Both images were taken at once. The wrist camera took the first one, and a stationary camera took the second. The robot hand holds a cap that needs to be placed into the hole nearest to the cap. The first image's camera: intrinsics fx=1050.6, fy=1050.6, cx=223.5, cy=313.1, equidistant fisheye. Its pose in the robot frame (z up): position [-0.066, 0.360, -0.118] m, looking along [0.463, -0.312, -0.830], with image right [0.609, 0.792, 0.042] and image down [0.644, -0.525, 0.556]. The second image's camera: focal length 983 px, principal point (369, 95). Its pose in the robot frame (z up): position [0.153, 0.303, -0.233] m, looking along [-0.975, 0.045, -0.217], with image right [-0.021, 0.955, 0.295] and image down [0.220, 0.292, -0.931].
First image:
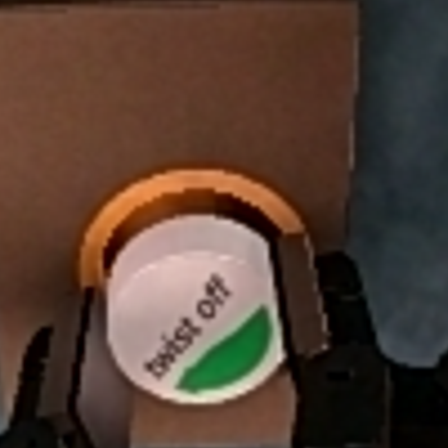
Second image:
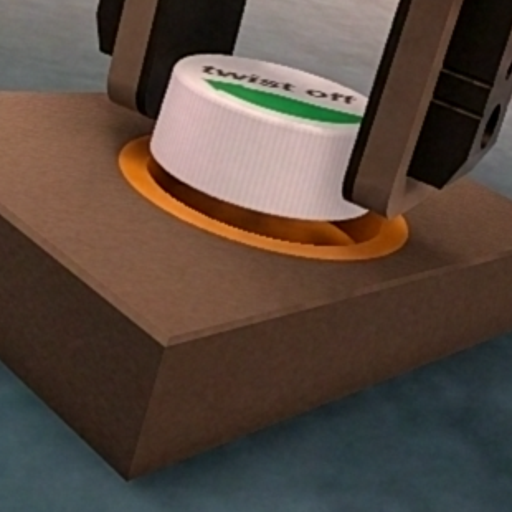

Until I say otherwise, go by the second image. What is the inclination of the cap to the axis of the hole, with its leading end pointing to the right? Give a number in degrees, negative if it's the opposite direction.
1
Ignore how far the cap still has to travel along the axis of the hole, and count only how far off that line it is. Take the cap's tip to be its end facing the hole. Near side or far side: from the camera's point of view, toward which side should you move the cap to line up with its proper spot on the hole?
Far side
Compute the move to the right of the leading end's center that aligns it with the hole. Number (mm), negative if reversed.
1.2
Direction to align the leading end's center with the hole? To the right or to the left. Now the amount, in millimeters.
Right, 1.2 mm
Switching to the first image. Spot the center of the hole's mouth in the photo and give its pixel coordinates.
(196, 275)
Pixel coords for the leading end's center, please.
(197, 294)
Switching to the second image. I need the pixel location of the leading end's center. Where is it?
(264, 170)
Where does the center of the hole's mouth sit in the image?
(267, 189)
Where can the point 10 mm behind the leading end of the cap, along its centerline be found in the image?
(282, 106)
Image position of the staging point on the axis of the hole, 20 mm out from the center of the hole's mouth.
(305, 61)
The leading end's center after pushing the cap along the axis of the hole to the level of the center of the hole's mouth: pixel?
(258, 190)
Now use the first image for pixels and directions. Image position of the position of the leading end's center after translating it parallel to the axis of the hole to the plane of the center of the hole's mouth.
(197, 285)
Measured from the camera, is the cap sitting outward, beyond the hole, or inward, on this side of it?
Outward
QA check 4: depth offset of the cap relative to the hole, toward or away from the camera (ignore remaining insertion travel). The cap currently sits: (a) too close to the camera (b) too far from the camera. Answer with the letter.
b
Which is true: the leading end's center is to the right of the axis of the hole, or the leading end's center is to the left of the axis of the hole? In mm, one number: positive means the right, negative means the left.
0.1
